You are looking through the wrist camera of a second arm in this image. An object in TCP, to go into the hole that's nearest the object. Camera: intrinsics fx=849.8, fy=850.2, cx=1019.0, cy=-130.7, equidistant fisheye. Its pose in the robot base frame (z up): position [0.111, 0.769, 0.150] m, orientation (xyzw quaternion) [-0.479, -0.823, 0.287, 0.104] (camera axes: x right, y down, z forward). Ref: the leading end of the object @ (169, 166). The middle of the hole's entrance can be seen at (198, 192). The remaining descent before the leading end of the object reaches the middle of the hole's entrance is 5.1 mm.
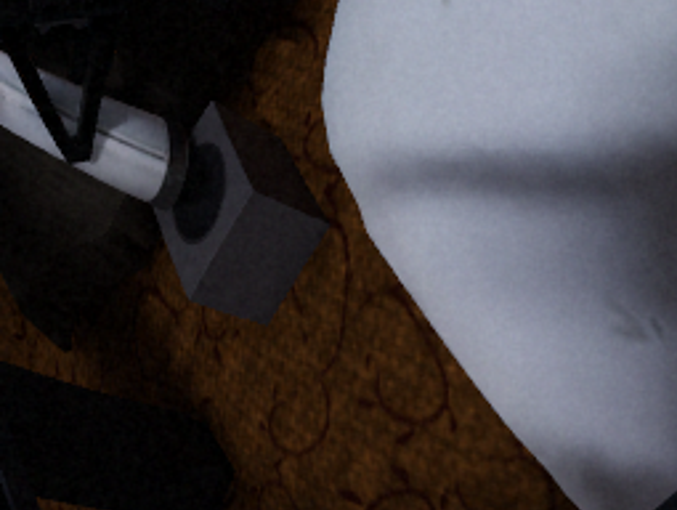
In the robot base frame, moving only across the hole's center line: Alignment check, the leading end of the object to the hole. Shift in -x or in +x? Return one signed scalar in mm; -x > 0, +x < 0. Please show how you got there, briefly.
Move down in the image ≈ 5.8 mm, along [0.88, 0.48, 0.00]
Move away from the camera ≈ -29.6 mm, along [0.48, -0.88, 0.00]
x: 5.8 × 0.88 + -29.6 × 0.48 = -9.1 mm
Final answer: 9.1
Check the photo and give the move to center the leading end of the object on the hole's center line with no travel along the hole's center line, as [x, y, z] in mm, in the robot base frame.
[-9.2, 28.8, 0.0]
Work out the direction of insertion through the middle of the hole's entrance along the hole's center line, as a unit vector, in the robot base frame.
[0.00, 0.00, -1.00]
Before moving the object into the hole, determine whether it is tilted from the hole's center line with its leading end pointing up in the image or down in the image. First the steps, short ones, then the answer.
Leading end at (169, 166)
30 mm back along its center line: (123, 146)
If it were straight, that would be at (125, 142)
The difference has a component of 4.4 px down in the image
At about 1.96 px/mm, that's 4.4 / 1.96 = 2.2 mm
Its back end leans asin(2.2 / 30) = 4° that way, so its leading end points up in the image
Final answer: Up
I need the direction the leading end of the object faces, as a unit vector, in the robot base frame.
[-0.10, 0.02, -1.00]
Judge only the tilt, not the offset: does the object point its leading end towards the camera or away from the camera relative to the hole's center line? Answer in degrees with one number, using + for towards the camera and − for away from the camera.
4
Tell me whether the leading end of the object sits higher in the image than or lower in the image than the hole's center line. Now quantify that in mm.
Higher, 5.8 mm
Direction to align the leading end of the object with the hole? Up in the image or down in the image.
Down
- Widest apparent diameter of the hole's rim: 95 px
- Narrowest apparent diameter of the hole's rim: 46 px
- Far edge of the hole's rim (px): (178, 182)
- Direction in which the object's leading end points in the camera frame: [0.17, 0.51, 0.85]
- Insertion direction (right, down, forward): [0.10, 0.57, 0.81]
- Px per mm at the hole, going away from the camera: 1.0
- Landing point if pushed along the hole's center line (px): (176, 169)
